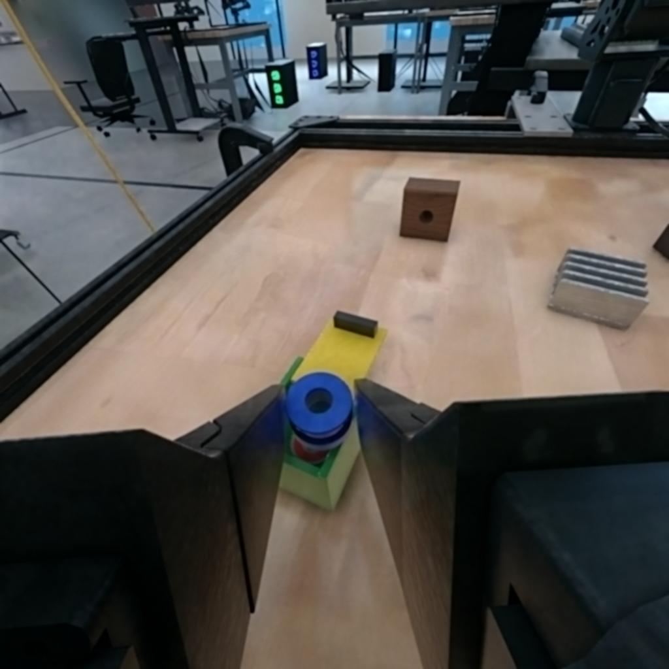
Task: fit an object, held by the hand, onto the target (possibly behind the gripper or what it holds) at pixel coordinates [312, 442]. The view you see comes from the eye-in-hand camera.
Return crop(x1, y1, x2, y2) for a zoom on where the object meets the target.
crop(240, 310, 450, 520)
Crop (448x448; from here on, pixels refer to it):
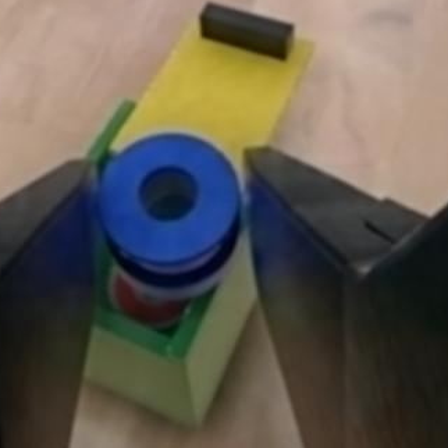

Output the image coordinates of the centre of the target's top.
(155, 282)

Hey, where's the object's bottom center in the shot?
(174, 234)

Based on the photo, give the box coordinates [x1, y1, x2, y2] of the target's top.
[106, 238, 204, 331]

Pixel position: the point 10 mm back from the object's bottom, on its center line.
(170, 205)

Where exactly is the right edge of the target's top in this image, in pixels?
(203, 271)

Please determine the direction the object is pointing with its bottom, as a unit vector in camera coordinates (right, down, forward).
[0.04, 0.62, 0.79]

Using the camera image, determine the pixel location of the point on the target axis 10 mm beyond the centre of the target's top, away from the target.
(150, 257)

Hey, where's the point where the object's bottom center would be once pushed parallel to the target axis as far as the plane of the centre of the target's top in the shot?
(188, 321)

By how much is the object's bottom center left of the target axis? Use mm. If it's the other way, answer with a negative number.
-4.7

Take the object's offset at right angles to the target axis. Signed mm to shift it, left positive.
4.7 mm

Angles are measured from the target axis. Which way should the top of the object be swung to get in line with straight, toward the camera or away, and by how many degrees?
Away from the camera, 6.5°

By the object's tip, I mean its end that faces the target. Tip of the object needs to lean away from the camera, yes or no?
No

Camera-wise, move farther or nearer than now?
Farther

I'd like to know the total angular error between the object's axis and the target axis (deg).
6.6
